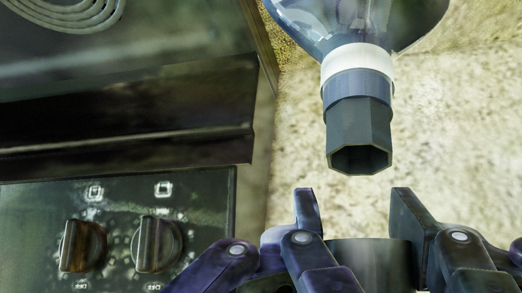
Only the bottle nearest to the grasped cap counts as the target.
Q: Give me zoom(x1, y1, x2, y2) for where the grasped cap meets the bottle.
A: zoom(240, 53, 480, 293)
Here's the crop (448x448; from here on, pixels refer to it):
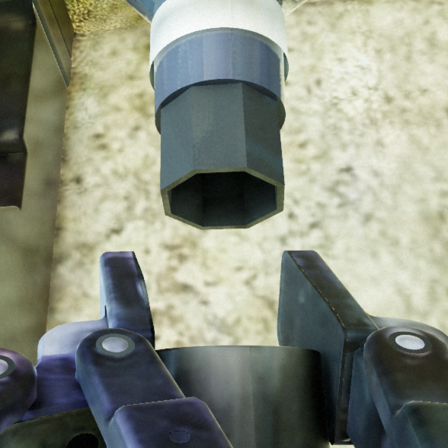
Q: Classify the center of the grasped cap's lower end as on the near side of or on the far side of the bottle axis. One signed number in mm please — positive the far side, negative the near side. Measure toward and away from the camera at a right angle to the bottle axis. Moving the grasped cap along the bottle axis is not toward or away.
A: -3.3
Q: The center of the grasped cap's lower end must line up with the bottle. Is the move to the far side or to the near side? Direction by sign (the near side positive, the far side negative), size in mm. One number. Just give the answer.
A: -3.3
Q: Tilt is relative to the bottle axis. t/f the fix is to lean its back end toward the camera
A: true
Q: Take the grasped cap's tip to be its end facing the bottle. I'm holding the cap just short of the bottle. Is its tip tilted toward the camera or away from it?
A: Toward the camera.
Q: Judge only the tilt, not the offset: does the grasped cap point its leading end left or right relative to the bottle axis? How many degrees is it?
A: 1.2 degrees left
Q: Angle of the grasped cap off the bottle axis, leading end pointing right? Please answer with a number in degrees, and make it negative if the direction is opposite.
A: -1.2
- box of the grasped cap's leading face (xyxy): [140, 344, 321, 361]
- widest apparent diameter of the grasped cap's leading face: 180 px
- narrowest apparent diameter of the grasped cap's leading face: 17 px
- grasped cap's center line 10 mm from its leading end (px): (232, 410)
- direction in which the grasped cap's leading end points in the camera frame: [0.01, -0.95, 0.31]
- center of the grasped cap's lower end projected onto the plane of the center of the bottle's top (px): (222, 192)
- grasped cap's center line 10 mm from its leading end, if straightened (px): (230, 408)
